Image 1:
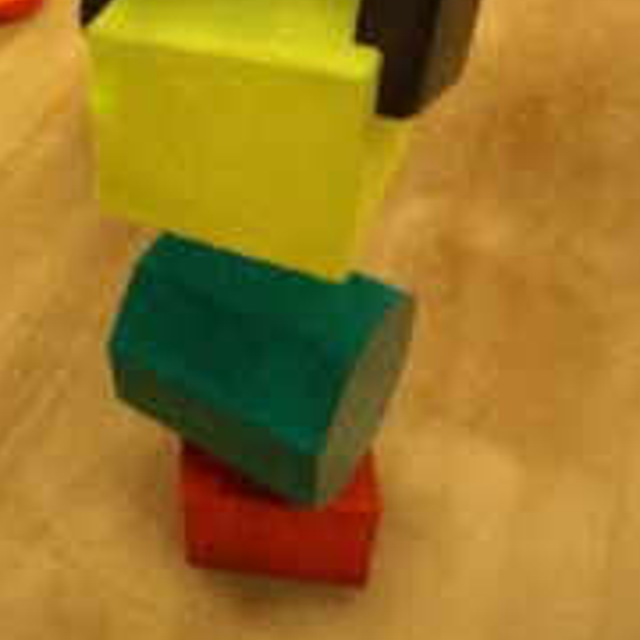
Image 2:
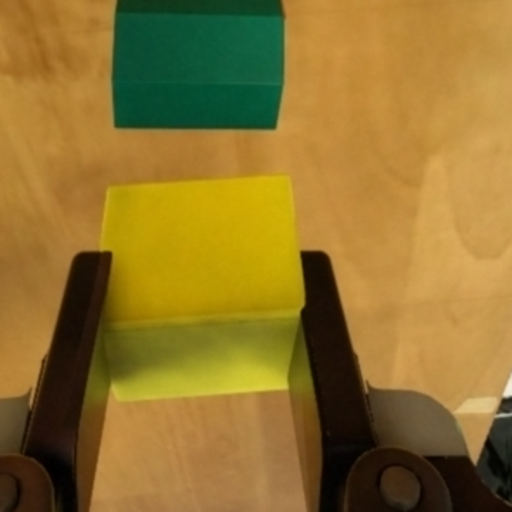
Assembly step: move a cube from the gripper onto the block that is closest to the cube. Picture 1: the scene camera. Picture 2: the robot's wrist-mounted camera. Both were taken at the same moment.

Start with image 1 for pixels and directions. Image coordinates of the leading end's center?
x=253, y=177
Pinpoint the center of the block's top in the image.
x=259, y=273
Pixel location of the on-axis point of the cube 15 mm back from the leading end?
x=251, y=91
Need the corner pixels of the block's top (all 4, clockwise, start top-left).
x=186, y=202, x=401, y=287, x=351, y=363, x=132, y=261
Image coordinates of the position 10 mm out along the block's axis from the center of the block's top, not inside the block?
x=258, y=230
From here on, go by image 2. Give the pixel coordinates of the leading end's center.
x=204, y=217
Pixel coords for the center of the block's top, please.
x=196, y=107
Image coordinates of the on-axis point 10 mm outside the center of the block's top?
x=197, y=142
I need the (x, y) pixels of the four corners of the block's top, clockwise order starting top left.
x=110, y=79, x=285, y=82, x=276, y=132, x=112, y=130
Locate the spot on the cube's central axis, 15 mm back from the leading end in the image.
x=205, y=290
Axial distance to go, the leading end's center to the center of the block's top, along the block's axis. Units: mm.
25.2 mm
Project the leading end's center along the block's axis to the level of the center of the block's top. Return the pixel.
x=203, y=119
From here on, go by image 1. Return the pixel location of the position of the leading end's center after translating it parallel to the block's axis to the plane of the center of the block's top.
x=255, y=295
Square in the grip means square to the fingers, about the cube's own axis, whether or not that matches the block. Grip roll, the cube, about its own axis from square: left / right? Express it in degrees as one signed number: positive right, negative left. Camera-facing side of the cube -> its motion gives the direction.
6
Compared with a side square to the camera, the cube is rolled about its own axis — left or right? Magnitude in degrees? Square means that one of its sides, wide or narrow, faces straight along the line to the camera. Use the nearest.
22° left
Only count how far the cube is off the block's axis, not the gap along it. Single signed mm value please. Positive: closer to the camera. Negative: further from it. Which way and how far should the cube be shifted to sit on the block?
-4.6
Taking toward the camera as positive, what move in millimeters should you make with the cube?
-4.6 mm
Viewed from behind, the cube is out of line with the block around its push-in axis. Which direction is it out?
Counterclockwise
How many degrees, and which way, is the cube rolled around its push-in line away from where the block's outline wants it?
8° counterclockwise.
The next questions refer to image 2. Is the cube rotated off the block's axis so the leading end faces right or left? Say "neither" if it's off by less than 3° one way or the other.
neither
